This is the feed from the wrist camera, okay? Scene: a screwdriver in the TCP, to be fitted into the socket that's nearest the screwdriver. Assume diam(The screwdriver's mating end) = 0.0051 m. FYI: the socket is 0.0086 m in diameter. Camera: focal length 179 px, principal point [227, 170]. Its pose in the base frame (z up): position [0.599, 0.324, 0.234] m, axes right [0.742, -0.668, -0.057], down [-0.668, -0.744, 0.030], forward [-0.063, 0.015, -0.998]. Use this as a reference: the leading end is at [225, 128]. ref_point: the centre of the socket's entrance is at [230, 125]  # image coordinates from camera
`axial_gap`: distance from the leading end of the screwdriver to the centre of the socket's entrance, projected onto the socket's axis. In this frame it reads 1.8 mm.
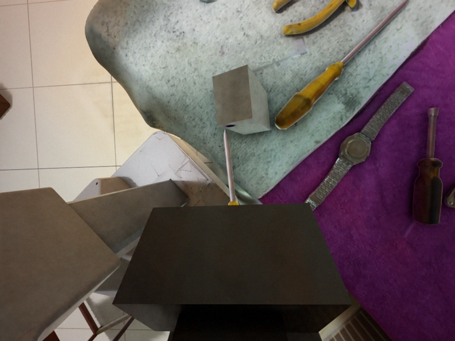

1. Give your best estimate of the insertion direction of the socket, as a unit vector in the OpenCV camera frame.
[-0.10, -0.99, -0.02]
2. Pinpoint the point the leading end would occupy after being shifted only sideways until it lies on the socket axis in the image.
[230, 127]
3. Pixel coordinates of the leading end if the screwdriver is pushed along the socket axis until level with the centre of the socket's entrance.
[225, 126]
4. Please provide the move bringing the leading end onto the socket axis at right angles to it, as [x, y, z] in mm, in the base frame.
[4.3, -3.1, 1.5]
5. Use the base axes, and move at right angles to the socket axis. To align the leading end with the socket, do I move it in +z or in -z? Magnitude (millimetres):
Can't tell exactly from this view: somewhere between 13.0 mm -z and 6.0 mm +z. I'd look again from closer, or from another side.
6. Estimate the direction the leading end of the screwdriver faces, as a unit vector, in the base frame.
[0.58, 0.81, -0.10]
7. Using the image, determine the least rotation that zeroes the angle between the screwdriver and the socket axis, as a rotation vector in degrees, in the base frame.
[5, -3, 0]
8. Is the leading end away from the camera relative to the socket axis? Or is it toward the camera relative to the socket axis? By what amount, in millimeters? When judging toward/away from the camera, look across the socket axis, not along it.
Can't tell exactly from this view: probably between 12.0 mm toward and 6.0 mm away. I'd look again from closer, or from another side.
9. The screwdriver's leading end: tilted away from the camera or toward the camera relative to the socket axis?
away
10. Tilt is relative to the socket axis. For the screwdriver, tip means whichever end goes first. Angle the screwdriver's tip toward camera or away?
toward
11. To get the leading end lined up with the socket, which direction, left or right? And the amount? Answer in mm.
right, 5.2 mm
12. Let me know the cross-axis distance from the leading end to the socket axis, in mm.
5.5 mm
